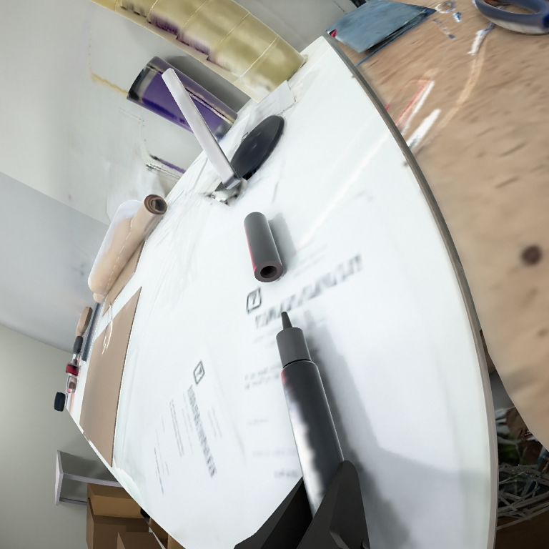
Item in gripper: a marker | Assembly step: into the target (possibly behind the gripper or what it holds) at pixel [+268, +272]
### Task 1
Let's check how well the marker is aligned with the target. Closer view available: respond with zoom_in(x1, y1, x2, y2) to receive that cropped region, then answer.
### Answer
zoom_in(170, 220, 340, 390)
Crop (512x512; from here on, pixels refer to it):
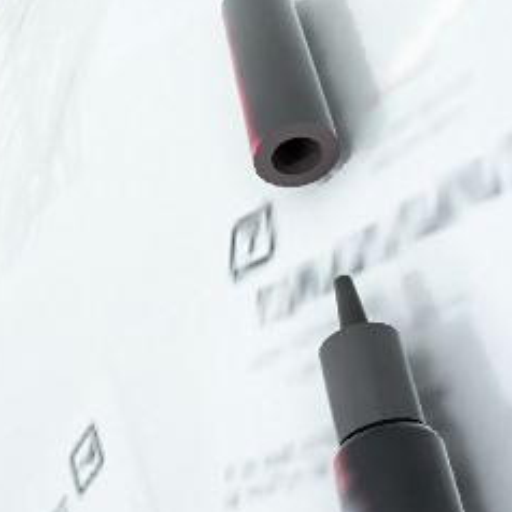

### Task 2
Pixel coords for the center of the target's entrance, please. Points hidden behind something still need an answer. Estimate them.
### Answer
(297, 156)

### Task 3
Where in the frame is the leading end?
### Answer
(342, 279)

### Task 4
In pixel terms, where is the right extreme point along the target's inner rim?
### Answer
(322, 149)

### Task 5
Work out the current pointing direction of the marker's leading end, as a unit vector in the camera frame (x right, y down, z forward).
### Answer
[-0.17, -0.67, 0.72]

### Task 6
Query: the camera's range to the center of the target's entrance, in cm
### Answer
14.4 cm

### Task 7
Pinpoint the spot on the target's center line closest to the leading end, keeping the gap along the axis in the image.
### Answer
(333, 290)

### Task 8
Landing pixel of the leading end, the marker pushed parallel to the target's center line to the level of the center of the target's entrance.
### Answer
(304, 145)

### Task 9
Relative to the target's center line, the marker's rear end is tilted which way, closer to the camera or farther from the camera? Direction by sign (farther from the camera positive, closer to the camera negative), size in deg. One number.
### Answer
-3

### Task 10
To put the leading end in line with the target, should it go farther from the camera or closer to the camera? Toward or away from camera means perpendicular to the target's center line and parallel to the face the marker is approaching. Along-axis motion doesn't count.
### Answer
Farther

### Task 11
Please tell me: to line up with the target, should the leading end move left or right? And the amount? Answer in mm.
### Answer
Left, 1.7 mm

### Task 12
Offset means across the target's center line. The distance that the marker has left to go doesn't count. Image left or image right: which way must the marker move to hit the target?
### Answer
Image left
